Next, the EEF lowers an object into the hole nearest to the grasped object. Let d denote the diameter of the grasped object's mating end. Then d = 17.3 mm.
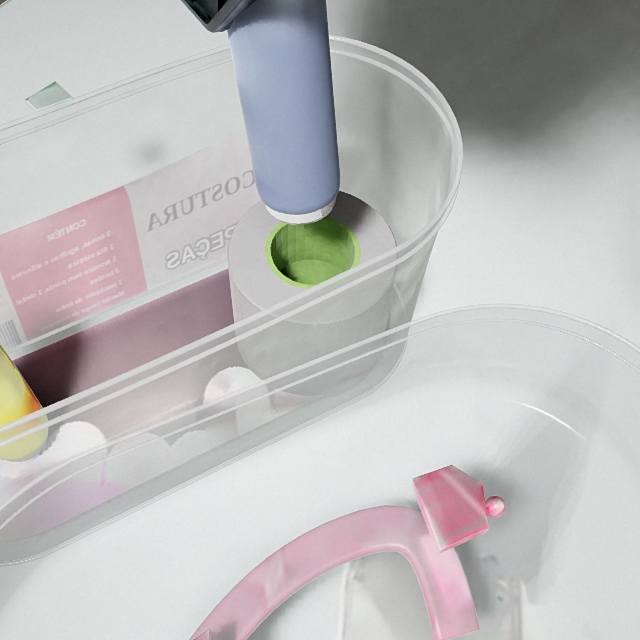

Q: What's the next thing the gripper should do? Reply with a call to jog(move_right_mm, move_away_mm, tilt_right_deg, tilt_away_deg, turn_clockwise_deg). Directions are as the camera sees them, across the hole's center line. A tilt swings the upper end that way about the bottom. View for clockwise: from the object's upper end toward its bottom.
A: jog(3.0, 6.3, 6, -5, 0)
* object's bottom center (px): (300, 200)
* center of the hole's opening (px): (312, 250)
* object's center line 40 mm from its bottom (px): (278, 30)
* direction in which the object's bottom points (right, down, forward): [0.08, 0.61, 0.79]
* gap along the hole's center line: 25.4 mm
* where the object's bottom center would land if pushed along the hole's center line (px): (299, 271)
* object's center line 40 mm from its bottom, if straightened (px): (303, 44)
